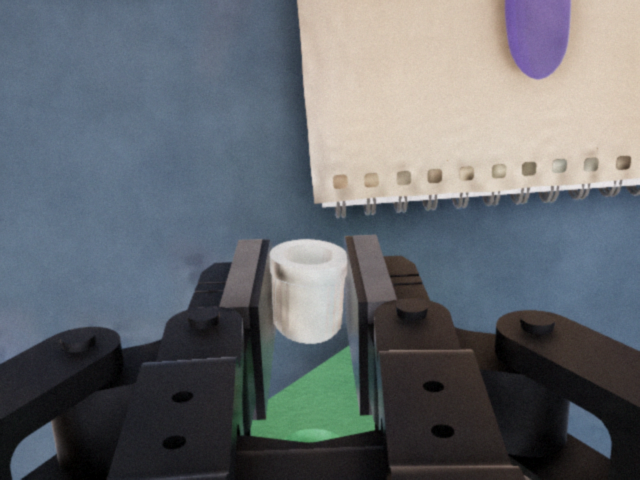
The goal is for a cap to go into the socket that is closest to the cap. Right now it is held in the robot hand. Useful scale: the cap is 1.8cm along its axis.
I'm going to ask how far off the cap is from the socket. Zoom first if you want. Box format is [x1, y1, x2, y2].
[100, 170, 410, 480]
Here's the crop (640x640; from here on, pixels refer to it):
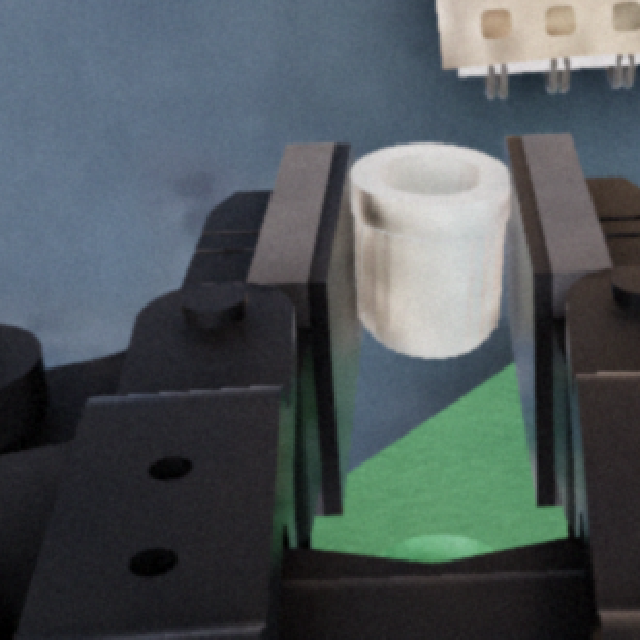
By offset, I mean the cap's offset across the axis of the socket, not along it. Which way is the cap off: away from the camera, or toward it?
toward
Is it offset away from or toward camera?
Toward
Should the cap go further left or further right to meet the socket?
right
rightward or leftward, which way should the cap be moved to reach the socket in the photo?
rightward
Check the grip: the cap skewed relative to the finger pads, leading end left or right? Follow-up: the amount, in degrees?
left, 3.7°
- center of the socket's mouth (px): (442, 576)
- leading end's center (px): (428, 331)
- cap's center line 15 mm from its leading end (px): (432, 199)
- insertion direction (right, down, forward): [-0.02, 0.93, 0.37]
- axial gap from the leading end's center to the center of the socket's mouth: 34.8 mm
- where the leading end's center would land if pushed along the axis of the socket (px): (424, 605)
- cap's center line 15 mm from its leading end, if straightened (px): (430, 198)
